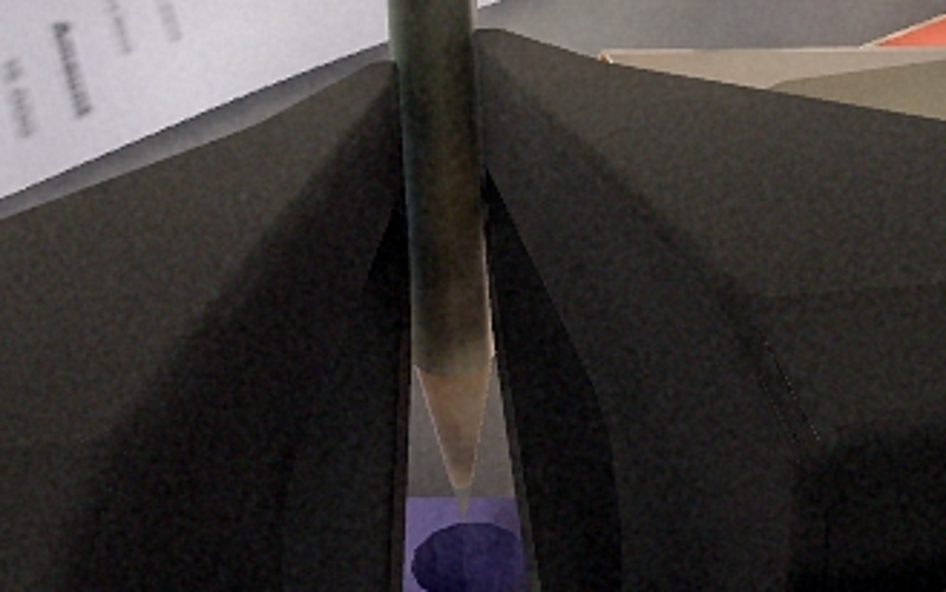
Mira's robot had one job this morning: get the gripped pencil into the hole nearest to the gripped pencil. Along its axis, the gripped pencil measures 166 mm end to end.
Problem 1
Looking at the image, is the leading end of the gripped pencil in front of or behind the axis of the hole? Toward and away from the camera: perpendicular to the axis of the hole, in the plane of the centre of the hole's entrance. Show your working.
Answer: Leading end at (464, 524), hole at (468, 559)
Gap along the axis ≈ 1.1 mm
Pushed straight in, it lands at (465, 535)
Its miss has a component of 24.4 px away from the viewer
Scale that way ≈ 7.24 px/mm
Offset = 24.4 / 7.24 = 3.4 mm
Final answer: behind
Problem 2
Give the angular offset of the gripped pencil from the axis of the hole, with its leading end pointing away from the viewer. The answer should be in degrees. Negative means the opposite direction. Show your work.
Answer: If it were straight, the gripped pencil would be seen about 56° from end-on
It's seen about 57° from end-on
Its back end leans 57 - 56 = 1° away from the viewer, so its leading end points toward the viewer
Final answer: -1
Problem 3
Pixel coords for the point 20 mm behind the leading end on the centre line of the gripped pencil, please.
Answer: (451, 315)
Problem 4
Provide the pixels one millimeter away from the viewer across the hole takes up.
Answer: 7.5
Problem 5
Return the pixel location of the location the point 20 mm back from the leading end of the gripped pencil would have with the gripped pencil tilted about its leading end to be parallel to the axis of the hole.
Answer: (450, 317)
